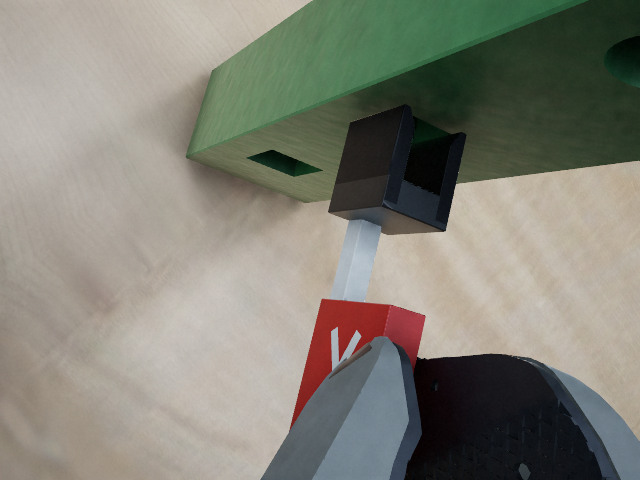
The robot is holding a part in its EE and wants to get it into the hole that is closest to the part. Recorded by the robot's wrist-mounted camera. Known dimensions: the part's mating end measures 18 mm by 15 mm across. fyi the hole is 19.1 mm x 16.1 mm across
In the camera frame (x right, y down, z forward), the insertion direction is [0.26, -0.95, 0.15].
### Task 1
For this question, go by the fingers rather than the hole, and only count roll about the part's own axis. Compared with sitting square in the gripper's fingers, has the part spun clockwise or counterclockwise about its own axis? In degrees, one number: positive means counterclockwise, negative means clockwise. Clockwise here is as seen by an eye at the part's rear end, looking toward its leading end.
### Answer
-3
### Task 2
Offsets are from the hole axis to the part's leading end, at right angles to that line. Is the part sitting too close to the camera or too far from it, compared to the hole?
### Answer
Too close
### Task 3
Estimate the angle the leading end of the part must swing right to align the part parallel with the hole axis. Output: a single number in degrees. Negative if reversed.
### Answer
1
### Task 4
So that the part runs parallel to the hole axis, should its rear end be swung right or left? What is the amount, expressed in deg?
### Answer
Left, 1°
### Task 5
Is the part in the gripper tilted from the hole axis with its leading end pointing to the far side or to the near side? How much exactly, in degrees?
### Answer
Far side, 1°
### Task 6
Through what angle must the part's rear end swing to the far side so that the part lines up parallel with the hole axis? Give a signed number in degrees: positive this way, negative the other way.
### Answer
1
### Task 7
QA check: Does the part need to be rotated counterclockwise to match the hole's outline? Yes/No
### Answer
Yes
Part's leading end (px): (406, 127)
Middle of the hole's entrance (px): (404, 132)
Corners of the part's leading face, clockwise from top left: (349, 121), (405, 102), (467, 134), (408, 148)
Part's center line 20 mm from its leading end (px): (383, 227)
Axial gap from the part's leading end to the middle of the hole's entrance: 2.0 mm
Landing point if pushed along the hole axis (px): (409, 117)
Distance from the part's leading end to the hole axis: 9.3 mm
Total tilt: 2°
